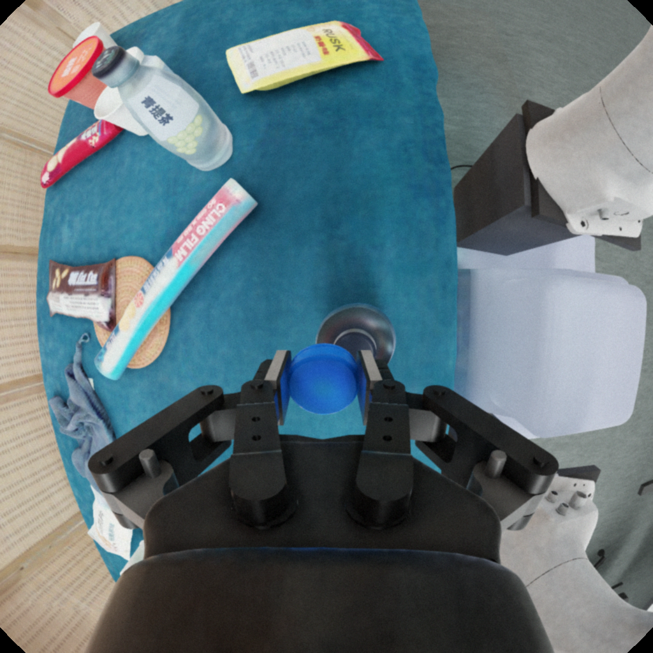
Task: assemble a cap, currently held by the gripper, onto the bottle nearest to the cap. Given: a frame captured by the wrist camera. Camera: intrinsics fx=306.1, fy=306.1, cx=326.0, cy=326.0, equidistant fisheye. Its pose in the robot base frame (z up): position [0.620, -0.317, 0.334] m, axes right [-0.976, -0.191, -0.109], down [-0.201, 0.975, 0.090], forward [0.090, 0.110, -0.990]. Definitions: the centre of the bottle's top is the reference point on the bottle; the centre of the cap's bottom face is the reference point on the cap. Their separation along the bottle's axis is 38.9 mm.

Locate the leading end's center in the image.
(323, 372)
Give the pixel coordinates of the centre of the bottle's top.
(354, 354)
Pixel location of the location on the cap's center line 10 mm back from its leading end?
(323, 382)
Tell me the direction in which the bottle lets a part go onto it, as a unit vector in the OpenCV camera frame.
[0.11, -0.09, 0.99]
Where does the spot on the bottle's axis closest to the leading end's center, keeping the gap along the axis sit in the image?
(352, 368)
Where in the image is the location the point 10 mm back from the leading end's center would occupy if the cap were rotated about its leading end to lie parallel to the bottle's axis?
(321, 377)
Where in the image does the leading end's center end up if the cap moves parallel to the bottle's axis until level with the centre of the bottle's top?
(330, 358)
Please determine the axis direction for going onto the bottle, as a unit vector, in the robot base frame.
[0.00, 0.00, -1.00]
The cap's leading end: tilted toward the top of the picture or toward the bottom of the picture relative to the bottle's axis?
Up
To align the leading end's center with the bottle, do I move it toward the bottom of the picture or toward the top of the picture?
Up
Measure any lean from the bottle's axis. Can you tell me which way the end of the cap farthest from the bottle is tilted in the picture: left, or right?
Right
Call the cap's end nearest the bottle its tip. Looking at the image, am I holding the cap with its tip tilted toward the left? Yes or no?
Yes
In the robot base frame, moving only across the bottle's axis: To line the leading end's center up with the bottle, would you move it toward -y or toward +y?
-y
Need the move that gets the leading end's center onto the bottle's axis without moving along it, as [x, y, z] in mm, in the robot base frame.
[-13.7, -5.6, 0.0]
